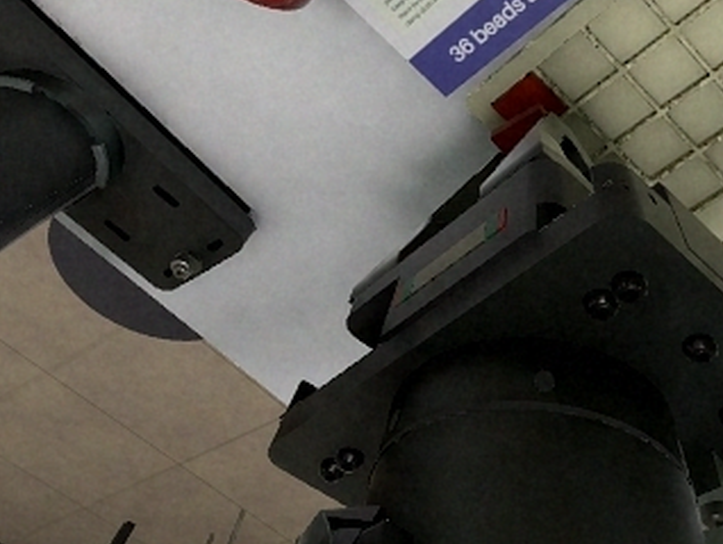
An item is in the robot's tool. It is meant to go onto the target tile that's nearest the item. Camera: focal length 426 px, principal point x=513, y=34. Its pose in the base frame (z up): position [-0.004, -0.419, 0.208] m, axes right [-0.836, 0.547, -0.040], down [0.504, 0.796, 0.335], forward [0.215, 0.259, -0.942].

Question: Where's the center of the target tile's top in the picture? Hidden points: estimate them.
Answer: x=529, y=108
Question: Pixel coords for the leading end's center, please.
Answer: x=531, y=137
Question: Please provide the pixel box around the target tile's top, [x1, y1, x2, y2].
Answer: [491, 73, 568, 142]
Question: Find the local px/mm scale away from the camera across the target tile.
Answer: 1.9
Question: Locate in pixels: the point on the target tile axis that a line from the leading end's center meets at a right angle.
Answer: x=529, y=129
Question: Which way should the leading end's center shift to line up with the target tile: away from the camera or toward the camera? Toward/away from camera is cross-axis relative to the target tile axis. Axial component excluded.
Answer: Toward
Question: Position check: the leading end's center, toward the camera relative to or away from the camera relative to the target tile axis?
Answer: Away
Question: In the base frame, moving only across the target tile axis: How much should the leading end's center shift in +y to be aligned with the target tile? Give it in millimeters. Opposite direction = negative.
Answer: -3.9
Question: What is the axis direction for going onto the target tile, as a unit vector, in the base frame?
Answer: [0.00, 0.00, -1.00]
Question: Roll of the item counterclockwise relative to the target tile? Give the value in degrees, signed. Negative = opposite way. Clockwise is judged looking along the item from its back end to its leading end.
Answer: -9
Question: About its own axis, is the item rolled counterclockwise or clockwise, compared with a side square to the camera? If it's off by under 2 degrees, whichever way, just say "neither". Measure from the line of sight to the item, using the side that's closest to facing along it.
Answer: Counterclockwise
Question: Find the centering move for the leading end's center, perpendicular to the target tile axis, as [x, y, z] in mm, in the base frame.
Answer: [-1.4, -3.9, 0.0]
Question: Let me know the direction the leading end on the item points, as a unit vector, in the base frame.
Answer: [-0.02, -0.02, -1.00]
